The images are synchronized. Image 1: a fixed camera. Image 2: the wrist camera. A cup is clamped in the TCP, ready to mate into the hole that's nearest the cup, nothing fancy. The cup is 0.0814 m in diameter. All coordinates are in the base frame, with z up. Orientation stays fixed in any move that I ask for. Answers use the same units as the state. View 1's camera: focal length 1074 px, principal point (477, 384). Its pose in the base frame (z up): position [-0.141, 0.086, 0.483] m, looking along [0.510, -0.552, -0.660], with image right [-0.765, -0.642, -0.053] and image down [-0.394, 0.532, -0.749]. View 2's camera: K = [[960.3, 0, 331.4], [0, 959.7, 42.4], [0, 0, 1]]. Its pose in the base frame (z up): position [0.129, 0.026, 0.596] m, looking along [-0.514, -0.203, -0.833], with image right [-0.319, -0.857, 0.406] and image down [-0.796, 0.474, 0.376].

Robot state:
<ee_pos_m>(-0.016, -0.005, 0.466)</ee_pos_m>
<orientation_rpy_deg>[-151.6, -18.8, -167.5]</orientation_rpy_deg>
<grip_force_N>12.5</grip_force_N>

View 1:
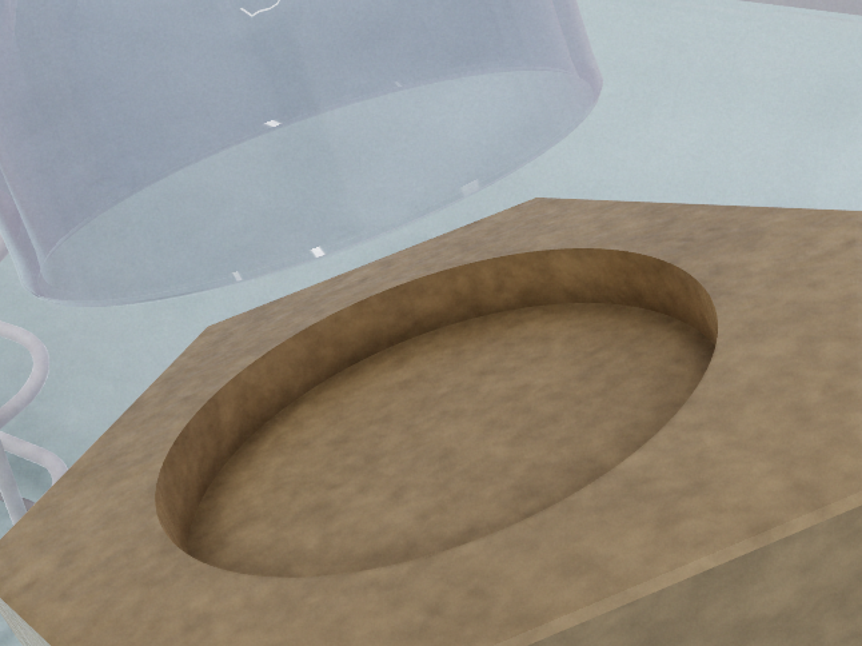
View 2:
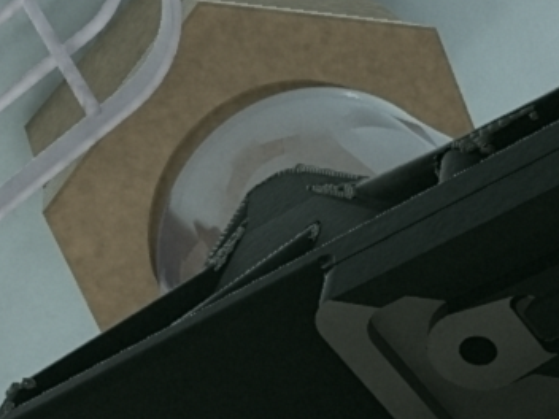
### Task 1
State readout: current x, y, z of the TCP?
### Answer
(-0.016, -0.005, 0.466)
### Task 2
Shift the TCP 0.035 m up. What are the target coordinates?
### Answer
(-0.016, -0.005, 0.501)
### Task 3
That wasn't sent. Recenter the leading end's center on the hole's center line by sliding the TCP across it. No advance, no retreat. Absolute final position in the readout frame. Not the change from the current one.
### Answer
(-0.021, -0.006, 0.468)
